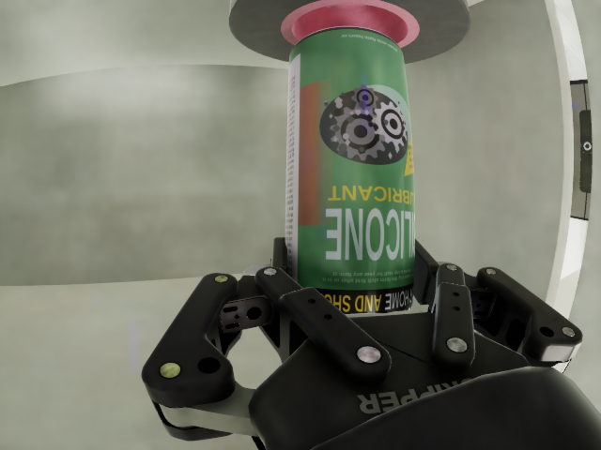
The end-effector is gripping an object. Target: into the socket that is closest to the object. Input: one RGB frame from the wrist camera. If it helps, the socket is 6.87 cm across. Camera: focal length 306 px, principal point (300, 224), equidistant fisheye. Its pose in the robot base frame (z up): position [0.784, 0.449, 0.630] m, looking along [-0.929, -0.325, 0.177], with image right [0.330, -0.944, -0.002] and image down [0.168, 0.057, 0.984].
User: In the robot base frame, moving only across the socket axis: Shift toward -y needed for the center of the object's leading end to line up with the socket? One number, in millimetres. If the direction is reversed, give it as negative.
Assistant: 2.9
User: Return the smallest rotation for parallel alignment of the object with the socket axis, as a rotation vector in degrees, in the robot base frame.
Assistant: [5, -11, 0]
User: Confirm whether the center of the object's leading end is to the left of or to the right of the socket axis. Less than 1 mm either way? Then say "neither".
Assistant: left
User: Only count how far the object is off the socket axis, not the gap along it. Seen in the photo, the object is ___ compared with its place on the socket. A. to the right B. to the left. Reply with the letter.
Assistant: B
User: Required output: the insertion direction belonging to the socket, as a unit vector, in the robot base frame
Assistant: [0.00, 0.00, -1.00]
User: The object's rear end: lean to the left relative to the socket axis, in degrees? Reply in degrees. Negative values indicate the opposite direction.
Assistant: -1
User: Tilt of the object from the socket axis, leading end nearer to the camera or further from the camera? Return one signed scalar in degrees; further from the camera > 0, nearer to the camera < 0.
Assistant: 12
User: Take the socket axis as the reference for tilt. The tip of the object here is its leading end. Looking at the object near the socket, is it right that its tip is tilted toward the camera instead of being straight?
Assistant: No
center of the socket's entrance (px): (350, 31)
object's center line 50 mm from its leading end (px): (349, 136)
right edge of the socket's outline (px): (407, 33)
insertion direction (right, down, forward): [0.00, -0.98, -0.18]
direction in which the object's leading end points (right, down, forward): [0.01, -1.00, 0.03]
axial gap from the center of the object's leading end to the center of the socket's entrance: 17.8 mm
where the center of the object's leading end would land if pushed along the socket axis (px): (345, 31)
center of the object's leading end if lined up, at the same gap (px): (351, 58)
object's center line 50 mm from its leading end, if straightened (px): (347, 140)
